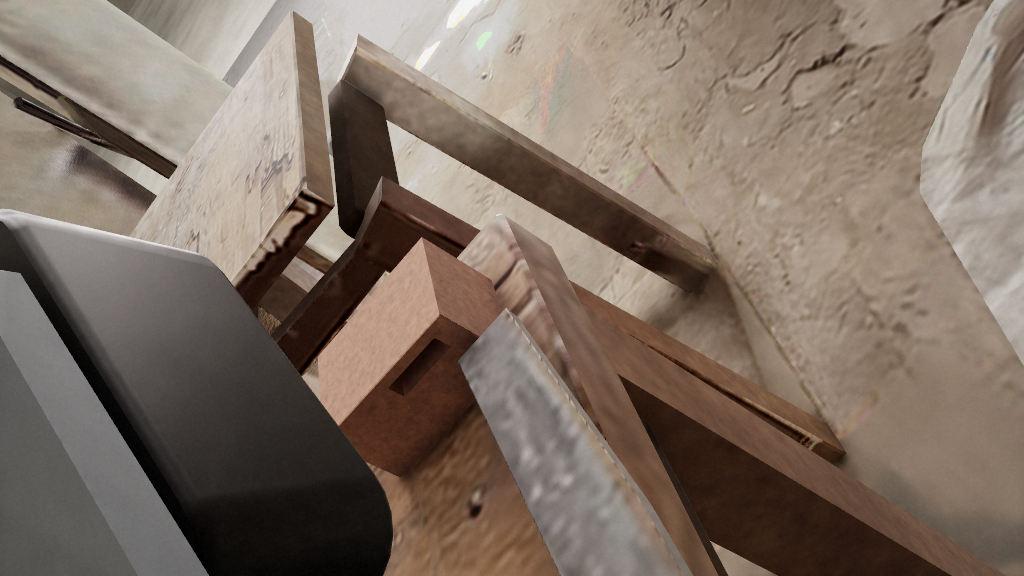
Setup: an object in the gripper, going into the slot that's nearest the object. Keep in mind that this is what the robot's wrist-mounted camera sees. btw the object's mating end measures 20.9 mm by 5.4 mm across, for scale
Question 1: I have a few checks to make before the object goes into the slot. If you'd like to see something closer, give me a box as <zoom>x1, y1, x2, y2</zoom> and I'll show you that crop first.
<zoom>260, 156, 680, 576</zoom>
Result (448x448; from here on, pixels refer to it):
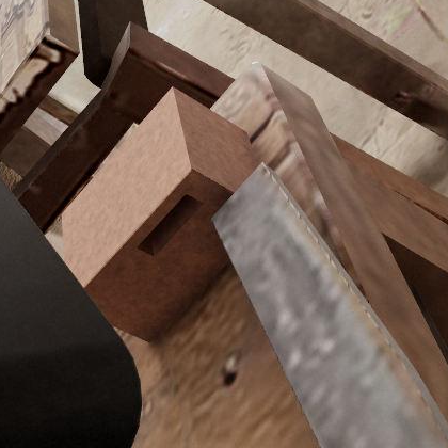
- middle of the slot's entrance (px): x=169, y=225
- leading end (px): x=243, y=192
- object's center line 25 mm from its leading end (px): x=271, y=242
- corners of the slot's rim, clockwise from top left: x=186, y=193, x=203, y=203, x=154, y=257, x=136, y=247
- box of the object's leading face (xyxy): [213, 162, 274, 222]
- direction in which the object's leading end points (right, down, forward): [-0.29, -0.43, 0.85]
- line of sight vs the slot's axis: 39.5°
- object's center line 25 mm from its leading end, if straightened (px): x=261, y=255
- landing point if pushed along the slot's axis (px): x=241, y=186
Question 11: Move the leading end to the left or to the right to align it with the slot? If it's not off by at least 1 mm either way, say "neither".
left
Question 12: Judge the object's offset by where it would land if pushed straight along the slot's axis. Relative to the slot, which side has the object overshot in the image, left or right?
Right
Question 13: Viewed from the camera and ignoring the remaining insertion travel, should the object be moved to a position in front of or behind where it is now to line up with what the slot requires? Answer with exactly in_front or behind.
behind
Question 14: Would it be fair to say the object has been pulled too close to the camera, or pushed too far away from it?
pulled
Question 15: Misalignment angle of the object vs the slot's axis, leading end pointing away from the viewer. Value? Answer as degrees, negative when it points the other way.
6.8
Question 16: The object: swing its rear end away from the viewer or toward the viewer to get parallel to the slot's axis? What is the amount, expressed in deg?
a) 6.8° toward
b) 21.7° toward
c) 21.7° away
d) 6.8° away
d
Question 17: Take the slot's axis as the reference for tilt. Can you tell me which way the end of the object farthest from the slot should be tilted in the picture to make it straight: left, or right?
Left
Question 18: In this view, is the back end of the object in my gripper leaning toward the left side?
No
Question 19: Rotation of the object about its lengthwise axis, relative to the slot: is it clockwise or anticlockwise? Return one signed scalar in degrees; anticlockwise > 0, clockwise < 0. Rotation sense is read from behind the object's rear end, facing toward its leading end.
-7.6
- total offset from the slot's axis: 21.9 mm
